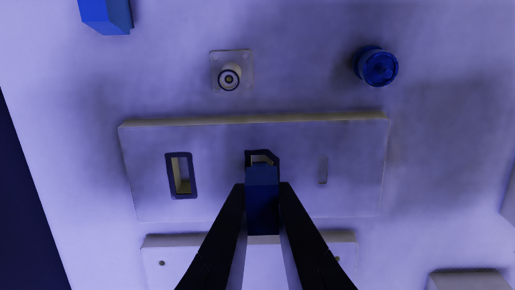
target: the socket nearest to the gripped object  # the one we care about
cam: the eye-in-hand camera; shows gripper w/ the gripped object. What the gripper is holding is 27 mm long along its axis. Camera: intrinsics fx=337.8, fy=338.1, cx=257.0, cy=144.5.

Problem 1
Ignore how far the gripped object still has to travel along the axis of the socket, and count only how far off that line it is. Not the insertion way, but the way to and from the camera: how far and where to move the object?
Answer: 0.8 mm farther from the camera
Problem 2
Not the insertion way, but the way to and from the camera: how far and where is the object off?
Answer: 0.8 mm too close to the camera
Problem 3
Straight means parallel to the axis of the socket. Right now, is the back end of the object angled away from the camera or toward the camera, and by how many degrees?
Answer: Toward the camera, 4 degrees
